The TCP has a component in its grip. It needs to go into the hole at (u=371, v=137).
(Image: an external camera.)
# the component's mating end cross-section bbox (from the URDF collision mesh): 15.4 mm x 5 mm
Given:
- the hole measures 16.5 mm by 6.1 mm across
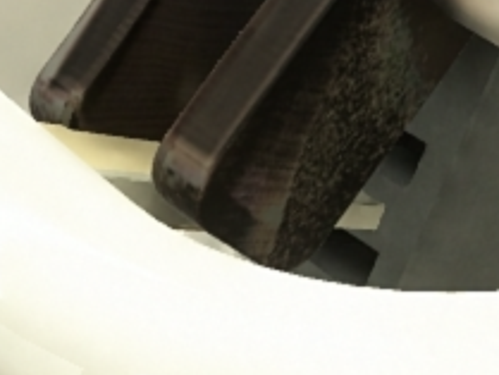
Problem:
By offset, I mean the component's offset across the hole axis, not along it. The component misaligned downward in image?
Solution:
Yes
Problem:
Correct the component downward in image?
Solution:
No
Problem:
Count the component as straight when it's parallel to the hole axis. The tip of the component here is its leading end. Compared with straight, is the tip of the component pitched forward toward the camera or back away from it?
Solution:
The tip is pitched back away from the camera.
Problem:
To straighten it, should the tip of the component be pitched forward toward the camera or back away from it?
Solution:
The tip should be pitched forward toward the camera.
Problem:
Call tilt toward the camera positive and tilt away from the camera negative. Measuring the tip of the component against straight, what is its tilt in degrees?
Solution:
-8°
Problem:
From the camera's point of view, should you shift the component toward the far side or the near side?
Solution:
The far side
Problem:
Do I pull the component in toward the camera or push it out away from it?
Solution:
Push it out away from the camera, 4 mm.
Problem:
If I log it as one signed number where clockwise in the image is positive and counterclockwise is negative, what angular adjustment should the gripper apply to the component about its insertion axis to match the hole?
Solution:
3°
